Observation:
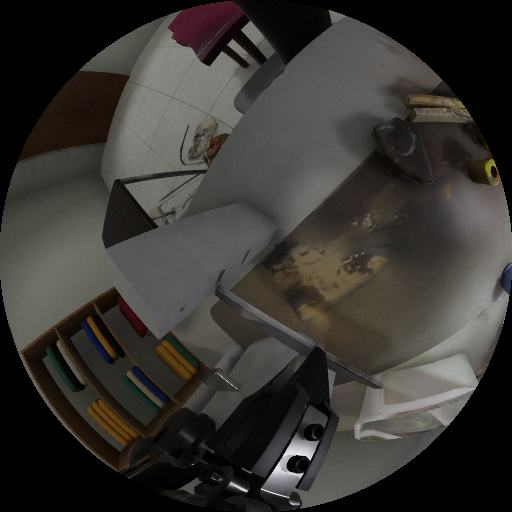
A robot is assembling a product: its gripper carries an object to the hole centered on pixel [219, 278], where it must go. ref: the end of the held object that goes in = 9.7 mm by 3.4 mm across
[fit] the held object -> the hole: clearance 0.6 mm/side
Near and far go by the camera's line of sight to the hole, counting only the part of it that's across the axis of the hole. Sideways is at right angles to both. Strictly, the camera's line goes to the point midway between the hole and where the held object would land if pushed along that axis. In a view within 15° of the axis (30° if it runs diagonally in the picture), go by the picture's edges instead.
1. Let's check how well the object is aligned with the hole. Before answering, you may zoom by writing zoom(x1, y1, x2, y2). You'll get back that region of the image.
zoom(180, 240, 280, 340)
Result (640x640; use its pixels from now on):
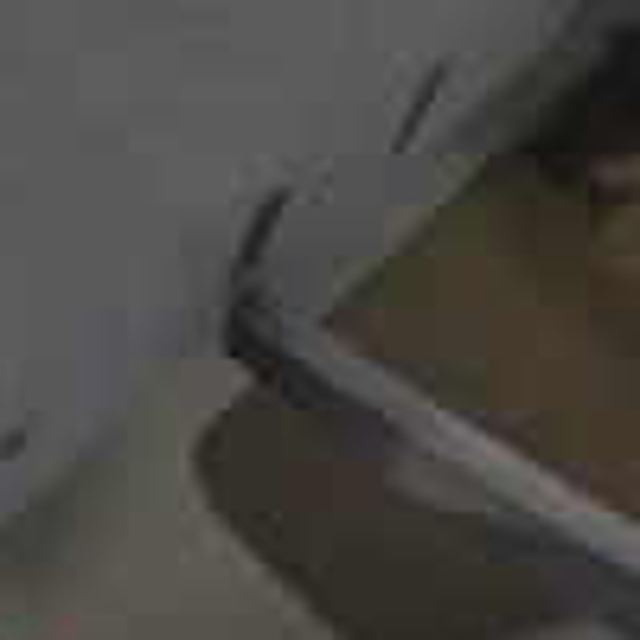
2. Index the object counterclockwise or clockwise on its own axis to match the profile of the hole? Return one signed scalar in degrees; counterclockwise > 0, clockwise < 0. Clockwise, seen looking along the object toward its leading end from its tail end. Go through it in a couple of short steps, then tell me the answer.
Across its leading end, its midline runs from (221, 328) to (249, 300)
Matched to the hole, that would run from (221, 325) to (248, 302)
So it's rolled about 11° counterclockwise
So: -11
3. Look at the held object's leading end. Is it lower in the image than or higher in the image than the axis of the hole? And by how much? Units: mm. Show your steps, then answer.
Leading end at (235, 314), hole at (254, 244)
Gap along the axis ≈ 0.0 mm
Pushed straight in, it lands at (235, 314)
Its miss has a component of 65.7 px down in the image
Scale that way ≈ 13.88 px/mm
Offset = 65.7 / 13.88 = 4.7 mm
So: lower, 4.7 mm
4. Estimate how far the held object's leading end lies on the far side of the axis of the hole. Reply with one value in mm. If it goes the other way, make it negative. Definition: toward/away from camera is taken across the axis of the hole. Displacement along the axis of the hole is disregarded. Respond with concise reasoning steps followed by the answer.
Leading end at (235, 314), hole at (254, 244)
Gap along the axis ≈ 0.0 mm
Pushed straight in, it lands at (235, 314)
Its miss has a component of 28.3 px away from the camera
Scale that way ≈ 3.27 px/mm
Offset = 28.3 / 3.27 = 8.7 mm
So: 8.7
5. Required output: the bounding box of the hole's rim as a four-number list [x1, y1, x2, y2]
[214, 175, 296, 310]
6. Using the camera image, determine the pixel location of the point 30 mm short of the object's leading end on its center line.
(569, 548)
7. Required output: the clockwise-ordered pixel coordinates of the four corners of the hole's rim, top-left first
(256, 206), (296, 175), (252, 277), (214, 310)
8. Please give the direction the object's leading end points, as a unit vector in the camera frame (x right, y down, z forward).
[-0.82, -0.53, 0.21]
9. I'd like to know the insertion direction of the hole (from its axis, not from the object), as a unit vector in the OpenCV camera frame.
[-0.81, -0.57, 0.16]
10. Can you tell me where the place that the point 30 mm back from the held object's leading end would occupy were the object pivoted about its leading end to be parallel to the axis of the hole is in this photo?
(560, 557)
